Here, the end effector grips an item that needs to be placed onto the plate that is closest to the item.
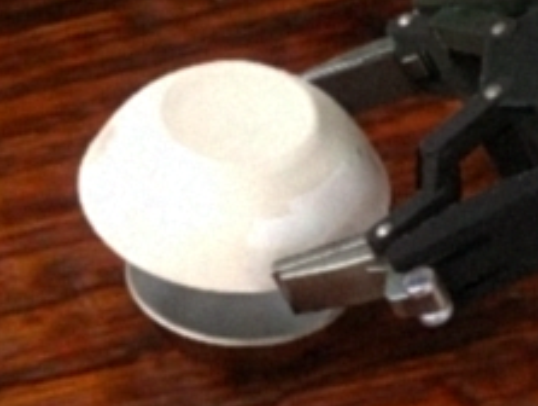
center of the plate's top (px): (242, 268)
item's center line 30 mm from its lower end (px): (236, 118)
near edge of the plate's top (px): (239, 344)
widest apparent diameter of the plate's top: 235 px
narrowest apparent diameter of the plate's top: 147 px
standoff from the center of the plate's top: 35.9 mm
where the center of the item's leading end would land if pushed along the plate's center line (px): (231, 276)
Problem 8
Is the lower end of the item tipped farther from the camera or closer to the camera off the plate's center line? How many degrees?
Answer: farther, 2.7 deg
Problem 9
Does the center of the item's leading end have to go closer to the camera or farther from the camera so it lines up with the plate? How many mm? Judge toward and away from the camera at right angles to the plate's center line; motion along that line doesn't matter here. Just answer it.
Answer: farther, 4.2 mm
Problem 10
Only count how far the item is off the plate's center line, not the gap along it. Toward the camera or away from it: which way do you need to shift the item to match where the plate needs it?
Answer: Away
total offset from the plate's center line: 5.4 mm
